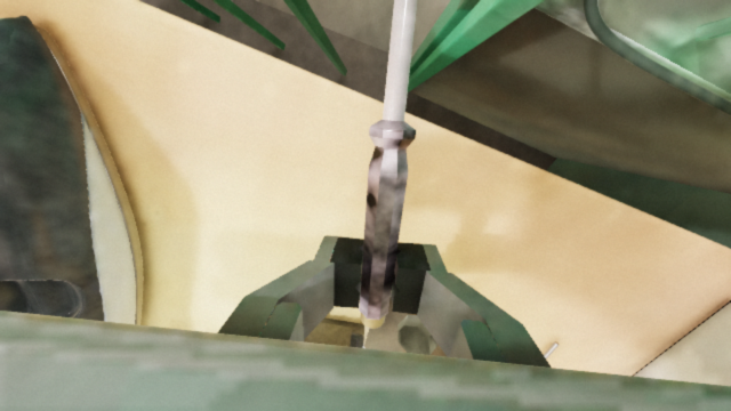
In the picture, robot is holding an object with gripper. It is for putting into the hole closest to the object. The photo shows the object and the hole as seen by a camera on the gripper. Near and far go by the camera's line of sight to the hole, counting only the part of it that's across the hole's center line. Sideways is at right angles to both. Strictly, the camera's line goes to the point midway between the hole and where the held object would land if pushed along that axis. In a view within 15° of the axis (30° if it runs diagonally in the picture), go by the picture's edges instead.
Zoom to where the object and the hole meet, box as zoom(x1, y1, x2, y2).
zoom(270, 201, 480, 411)
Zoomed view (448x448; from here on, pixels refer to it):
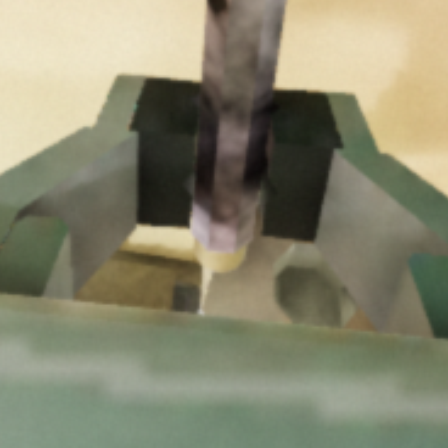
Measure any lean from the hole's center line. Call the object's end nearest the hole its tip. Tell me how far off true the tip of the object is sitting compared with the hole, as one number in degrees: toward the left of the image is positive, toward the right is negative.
-4.6°
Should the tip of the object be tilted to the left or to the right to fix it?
The tip should be tilted to the left.
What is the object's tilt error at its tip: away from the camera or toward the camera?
The tip is off by 19.0° toward the camera.
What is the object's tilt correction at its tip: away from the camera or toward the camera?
The tip needs 19.0° away from the camera.
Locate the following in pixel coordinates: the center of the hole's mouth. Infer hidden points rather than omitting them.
x=314, y=286
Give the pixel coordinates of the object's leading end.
x=219, y=250
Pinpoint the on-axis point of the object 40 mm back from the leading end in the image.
x=238, y=69
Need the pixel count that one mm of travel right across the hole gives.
5.8
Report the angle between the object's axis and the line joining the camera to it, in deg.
38.9°
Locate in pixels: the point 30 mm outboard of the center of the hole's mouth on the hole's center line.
x=351, y=218
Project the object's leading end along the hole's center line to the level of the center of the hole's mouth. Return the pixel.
x=218, y=254
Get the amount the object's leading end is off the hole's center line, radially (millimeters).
18.4 mm
